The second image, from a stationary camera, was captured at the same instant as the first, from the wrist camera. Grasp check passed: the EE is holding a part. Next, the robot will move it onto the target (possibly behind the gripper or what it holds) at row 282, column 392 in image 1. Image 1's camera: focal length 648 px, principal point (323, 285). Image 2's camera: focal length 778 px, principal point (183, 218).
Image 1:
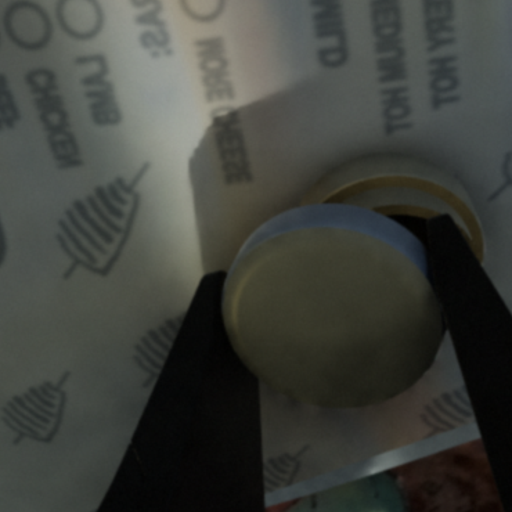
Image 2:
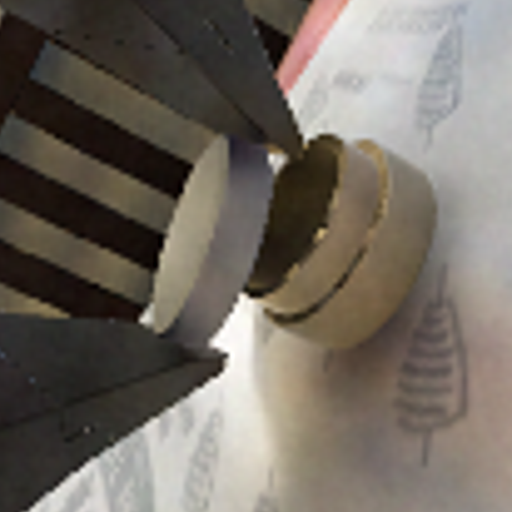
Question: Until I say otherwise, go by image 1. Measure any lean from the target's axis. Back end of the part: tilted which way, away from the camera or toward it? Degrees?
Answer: Toward the camera, 4°

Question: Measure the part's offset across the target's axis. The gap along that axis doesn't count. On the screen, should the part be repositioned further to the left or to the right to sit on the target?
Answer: It should be repositioned further to the right.

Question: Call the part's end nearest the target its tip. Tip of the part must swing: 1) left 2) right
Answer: 1

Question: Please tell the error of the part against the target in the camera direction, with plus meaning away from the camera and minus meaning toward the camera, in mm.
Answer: -2.0 mm

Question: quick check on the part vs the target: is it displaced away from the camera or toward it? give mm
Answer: toward the camera, 2.0 mm

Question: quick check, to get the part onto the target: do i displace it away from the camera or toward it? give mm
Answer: away from the camera, 2.0 mm
